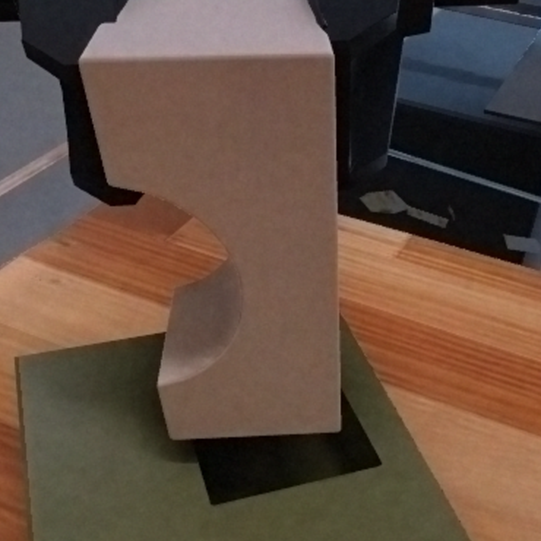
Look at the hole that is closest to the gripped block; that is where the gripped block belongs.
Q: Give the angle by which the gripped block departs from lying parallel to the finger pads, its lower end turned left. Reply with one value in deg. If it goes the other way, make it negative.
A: 1

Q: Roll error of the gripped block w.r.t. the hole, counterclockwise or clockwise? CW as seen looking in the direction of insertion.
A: Clockwise

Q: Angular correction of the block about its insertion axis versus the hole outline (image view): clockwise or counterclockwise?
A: counterclockwise

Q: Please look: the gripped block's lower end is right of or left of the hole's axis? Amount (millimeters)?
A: Left, 3.5 mm

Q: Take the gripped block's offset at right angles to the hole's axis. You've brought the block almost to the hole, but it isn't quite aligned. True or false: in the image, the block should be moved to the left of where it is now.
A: False

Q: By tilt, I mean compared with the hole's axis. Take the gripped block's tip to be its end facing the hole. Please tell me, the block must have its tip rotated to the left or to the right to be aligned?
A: To the left.

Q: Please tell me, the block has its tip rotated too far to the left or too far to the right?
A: Too far to the right.

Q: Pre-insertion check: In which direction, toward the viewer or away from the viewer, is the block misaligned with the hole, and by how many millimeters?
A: Away from the viewer, 4.9 mm

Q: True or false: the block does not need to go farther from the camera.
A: True

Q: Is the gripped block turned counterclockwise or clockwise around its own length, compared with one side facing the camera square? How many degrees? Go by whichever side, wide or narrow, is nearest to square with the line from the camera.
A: Clockwise, 4°

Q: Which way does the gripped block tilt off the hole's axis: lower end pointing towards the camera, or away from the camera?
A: Towards

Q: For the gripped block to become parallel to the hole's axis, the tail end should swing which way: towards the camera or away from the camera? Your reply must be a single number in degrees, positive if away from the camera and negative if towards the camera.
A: -3

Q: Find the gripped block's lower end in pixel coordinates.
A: (256, 383)

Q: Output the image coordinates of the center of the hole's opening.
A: (275, 424)

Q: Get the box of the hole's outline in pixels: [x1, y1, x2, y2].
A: [176, 357, 382, 506]

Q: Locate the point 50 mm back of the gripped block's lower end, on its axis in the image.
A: (230, 118)

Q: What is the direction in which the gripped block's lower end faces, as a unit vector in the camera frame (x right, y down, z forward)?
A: [0.00, 0.73, 0.69]

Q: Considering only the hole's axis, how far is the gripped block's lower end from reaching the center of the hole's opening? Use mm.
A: 6.1 mm

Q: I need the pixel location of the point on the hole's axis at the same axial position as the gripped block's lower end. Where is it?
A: (275, 401)

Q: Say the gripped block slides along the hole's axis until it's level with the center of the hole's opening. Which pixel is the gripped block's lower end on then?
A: (257, 406)
